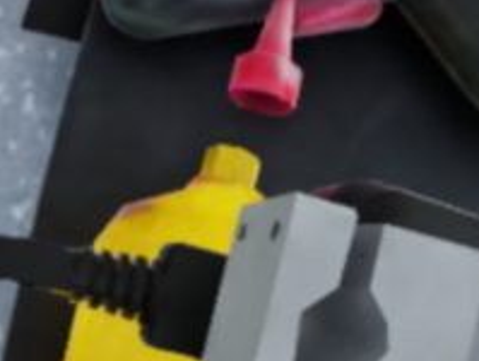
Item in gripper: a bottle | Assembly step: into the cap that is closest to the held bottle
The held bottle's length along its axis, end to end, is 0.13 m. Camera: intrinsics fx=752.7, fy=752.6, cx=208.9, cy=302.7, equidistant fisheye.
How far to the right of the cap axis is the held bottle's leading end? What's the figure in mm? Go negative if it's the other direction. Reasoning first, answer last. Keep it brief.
Leading end at (233, 157), cap at (260, 101)
Gap along the axis ≈ 19.3 mm
Pushed straight in, it lands at (250, 94)
Its miss has a component of 12.1 px to the left
Scale that way ≈ 3.53 px/mm
Offset = 12.1 / 3.53 = 3.4 mm
=> -3.4
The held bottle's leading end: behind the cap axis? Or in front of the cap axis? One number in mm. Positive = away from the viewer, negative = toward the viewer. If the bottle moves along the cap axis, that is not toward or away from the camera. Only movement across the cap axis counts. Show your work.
Leading end at (233, 157), cap at (260, 101)
Gap along the axis ≈ 19.3 mm
Pushed straight in, it lands at (250, 94)
Its miss has a component of 4.8 px toward the viewer
Scale that way ≈ 1.16 px/mm
Offset = 4.8 / 1.16 = 4.1 mm
=> -4.1
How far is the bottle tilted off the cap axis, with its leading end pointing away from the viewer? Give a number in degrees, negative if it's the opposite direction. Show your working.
If it were straight, the bottle would be seen about 75° from end-on
It's seen about 67° from end-on
Its back end leans 75 - 67 = 8° toward the viewer, so its leading end points away from the viewer
=> 8
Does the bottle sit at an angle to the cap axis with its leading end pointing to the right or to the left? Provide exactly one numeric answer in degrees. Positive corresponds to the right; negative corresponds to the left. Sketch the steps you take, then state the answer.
Leading end at (233, 157)
20 mm back along its center line: (216, 224)
If it were straight, that would be at (214, 226)
The difference has a component of 0.8 px to the right
At about 3.71 px/mm, that's 0.8 / 3.71 = 0.2 mm
Its back end leans asin(0.2 / 20) = 1° that way, so its leading end points to the left
=> -1
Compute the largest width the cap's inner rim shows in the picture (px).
59 px
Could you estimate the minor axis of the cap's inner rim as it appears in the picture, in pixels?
19 px
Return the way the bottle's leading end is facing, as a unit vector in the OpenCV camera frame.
[0.24, -0.95, 0.20]
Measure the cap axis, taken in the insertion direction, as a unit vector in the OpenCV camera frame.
[0.25, -0.97, 0.06]
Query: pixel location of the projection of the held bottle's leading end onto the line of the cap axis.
(244, 164)
